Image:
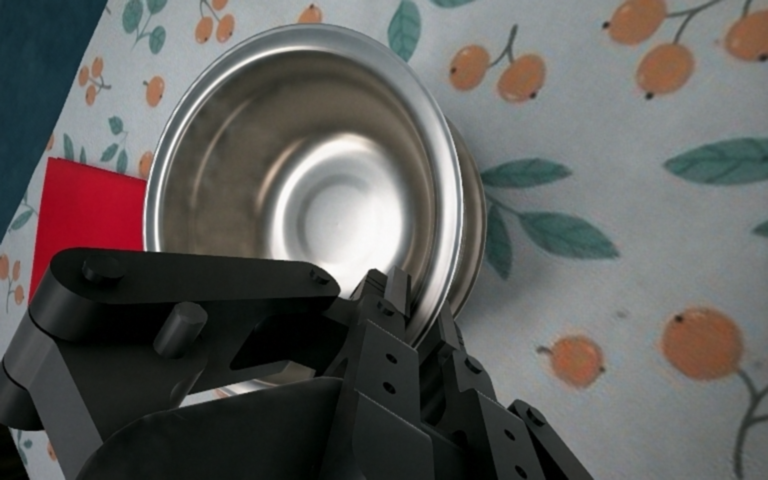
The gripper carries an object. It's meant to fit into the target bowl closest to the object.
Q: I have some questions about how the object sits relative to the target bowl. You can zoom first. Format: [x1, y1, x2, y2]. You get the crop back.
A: [200, 10, 660, 470]
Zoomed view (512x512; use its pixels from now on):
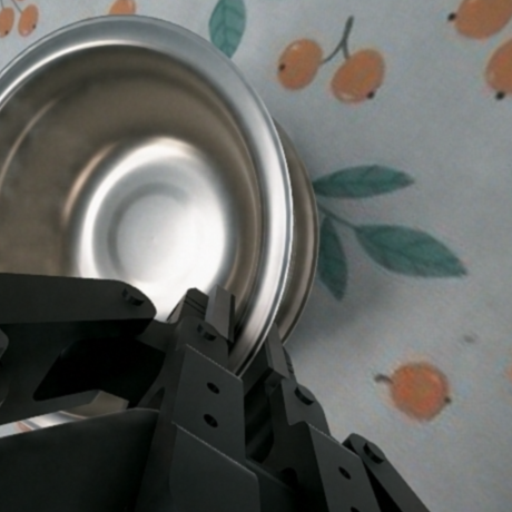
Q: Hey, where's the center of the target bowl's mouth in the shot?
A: [166, 240]
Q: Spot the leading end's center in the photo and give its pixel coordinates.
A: [155, 238]
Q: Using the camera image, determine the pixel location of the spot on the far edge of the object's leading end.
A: [83, 230]
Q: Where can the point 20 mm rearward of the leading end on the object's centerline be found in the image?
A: [127, 234]
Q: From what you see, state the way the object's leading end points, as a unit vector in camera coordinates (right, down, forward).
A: [0.42, 0.04, 0.91]
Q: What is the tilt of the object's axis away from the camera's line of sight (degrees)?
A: 31
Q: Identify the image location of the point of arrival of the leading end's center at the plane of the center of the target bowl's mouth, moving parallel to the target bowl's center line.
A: [178, 241]
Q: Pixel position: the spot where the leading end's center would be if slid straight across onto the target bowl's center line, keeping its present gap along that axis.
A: [142, 238]
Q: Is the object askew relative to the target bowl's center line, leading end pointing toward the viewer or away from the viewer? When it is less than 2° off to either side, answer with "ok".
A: away
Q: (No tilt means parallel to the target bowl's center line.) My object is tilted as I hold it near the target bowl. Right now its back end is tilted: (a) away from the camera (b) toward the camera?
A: b
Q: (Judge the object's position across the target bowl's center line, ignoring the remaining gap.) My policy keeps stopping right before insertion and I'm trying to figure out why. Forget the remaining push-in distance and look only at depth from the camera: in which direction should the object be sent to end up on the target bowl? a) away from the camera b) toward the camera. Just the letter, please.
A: a
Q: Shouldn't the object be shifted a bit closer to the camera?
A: No
